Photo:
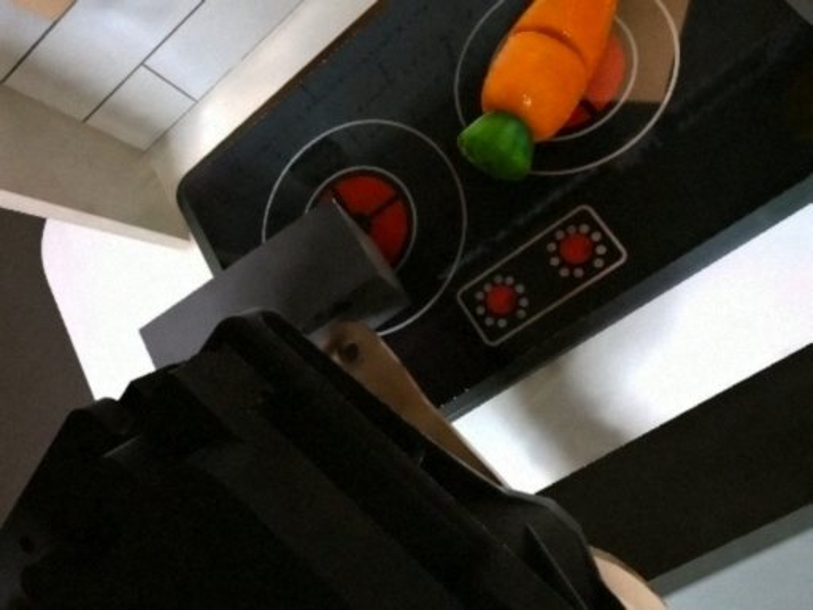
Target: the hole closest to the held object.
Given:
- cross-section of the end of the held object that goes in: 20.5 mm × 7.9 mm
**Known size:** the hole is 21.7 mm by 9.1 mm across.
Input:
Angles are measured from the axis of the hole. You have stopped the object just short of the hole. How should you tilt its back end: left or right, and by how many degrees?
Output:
Left, 12°
